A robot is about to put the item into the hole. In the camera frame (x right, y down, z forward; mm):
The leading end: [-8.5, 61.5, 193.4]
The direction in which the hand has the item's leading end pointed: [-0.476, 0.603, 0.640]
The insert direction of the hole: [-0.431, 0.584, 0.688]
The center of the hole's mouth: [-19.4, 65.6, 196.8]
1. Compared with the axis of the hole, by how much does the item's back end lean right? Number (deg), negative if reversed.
3

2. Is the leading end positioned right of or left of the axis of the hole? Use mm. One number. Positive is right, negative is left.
8

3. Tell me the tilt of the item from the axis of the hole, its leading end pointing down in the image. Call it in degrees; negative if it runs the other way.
3
